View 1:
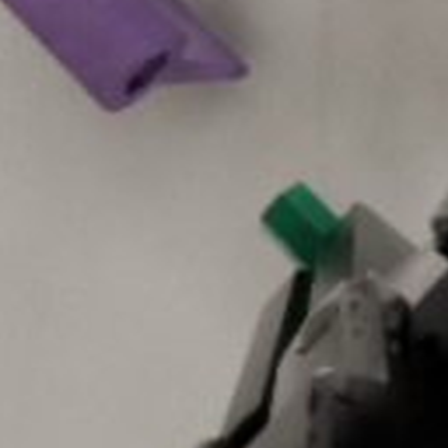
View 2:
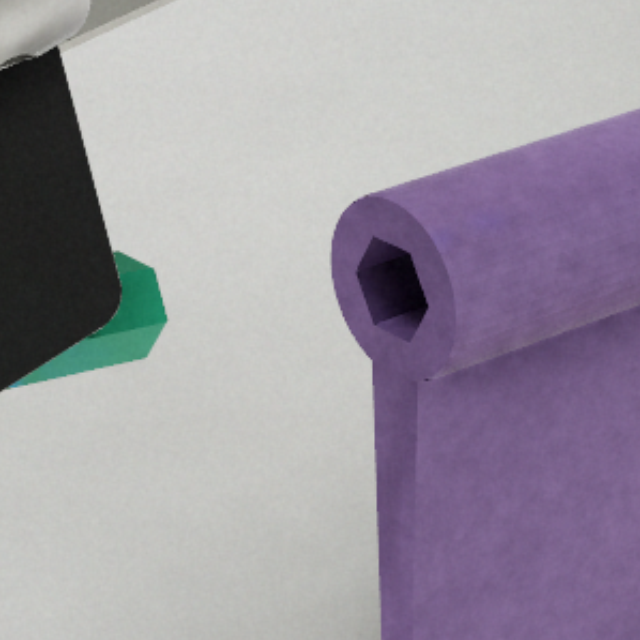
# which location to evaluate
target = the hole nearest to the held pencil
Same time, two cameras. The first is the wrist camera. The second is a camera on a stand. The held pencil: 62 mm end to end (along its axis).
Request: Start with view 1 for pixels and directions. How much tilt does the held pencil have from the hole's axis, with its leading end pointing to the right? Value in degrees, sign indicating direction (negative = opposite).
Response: 0
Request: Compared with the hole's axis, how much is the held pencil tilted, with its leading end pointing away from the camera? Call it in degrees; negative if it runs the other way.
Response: 7
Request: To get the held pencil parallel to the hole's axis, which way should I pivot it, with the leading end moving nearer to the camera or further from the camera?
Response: nearer
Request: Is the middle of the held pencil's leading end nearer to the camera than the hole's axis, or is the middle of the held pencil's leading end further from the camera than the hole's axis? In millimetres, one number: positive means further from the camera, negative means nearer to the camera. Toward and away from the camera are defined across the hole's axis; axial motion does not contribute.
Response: -8.0
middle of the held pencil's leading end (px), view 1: (278, 203)
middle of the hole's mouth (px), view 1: (147, 73)
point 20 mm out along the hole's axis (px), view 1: (244, 172)
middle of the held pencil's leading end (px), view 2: (137, 303)
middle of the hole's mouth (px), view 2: (391, 289)
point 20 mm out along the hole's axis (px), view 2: (195, 355)
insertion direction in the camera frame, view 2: [0.85, -0.23, 0.48]
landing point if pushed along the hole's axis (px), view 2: (413, 213)
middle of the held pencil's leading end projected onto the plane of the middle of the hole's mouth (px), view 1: (138, 58)
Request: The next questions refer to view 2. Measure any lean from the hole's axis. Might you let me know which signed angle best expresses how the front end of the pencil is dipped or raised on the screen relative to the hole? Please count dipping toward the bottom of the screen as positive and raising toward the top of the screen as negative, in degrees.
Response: +5°
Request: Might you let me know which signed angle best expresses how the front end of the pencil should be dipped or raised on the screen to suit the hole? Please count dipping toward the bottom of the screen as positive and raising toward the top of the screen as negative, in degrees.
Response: -5°
